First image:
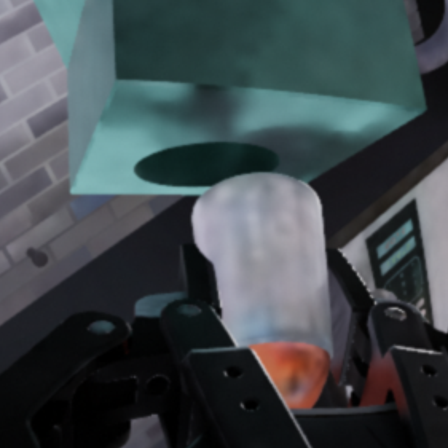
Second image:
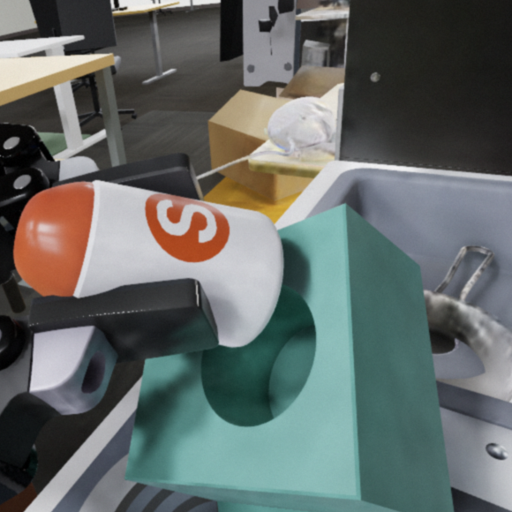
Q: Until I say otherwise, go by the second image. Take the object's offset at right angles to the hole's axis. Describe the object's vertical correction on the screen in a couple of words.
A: Move it down
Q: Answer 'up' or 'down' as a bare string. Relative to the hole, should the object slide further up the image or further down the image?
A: down
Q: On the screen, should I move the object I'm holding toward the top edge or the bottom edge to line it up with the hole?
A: bottom
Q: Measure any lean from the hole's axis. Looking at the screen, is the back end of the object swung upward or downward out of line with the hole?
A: downward
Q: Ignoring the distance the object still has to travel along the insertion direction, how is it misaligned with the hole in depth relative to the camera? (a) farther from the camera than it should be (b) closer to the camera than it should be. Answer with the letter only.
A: a
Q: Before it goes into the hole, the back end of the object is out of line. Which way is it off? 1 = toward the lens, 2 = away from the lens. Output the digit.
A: 2
